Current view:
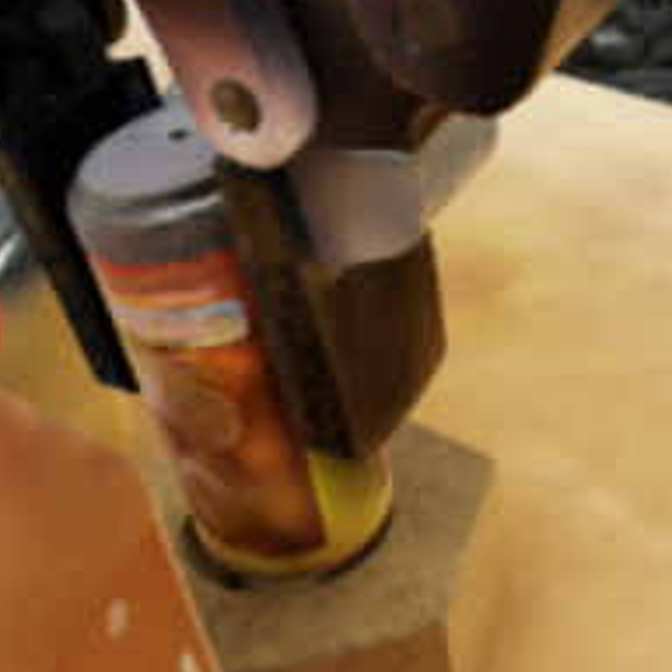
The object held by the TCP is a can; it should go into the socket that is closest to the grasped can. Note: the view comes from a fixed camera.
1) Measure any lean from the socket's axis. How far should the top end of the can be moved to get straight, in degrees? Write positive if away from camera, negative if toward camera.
+5.3°
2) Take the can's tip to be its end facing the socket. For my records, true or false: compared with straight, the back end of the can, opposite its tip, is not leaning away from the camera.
True
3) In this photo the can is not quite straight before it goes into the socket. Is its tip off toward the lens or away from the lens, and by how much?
Away from the lens, 5.3°
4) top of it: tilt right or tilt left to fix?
right
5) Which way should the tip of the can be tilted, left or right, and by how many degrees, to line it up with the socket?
Left, 2.7 degrees
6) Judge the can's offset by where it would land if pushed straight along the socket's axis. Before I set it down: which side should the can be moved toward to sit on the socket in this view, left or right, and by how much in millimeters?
Left, 2 millimeters
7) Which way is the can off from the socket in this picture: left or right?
right
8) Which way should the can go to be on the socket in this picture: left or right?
left
